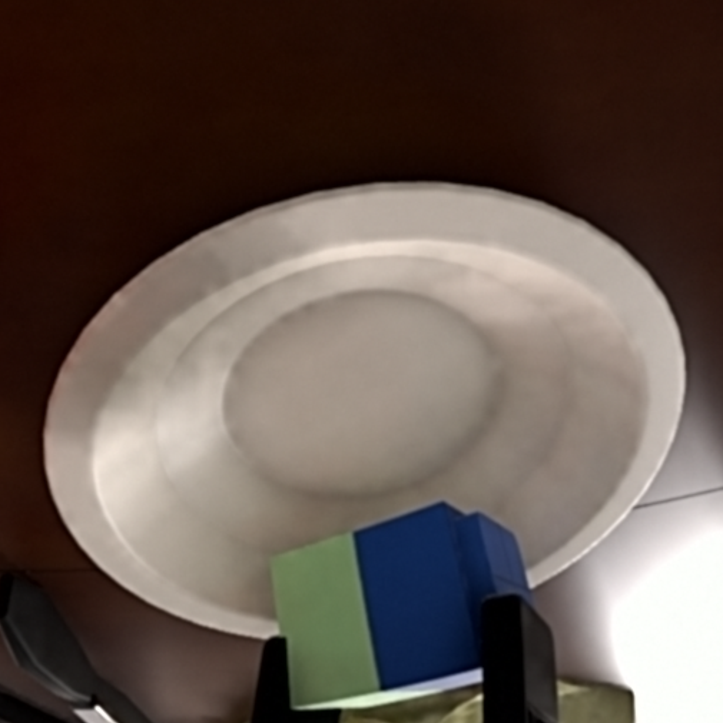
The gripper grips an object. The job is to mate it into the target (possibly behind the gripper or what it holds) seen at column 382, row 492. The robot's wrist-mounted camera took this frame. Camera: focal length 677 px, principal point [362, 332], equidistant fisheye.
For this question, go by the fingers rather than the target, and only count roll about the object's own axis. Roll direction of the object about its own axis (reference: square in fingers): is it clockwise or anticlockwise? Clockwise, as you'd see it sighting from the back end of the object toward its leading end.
clockwise
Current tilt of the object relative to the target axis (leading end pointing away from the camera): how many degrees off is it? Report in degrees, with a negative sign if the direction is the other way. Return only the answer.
-17
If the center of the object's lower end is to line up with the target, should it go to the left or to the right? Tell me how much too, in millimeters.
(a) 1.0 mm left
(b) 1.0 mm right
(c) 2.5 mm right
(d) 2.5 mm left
b
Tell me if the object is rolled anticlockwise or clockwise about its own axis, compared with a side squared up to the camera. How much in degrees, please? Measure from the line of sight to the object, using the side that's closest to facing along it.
anticlockwise, 24 degrees
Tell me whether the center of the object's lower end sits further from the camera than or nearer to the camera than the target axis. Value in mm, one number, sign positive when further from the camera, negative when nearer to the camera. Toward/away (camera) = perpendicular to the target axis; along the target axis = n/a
+7.0
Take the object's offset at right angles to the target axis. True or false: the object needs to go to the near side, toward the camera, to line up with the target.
True
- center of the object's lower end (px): [388, 545]
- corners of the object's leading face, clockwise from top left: [269, 557], [443, 499], [496, 531], [346, 579]
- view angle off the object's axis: 74 degrees
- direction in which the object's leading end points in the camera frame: [-0.16, -0.81, 0.57]
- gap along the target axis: 8.9 mm
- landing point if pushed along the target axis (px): [381, 512]
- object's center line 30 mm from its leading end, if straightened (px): [415, 674]
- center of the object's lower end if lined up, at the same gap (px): [389, 526]
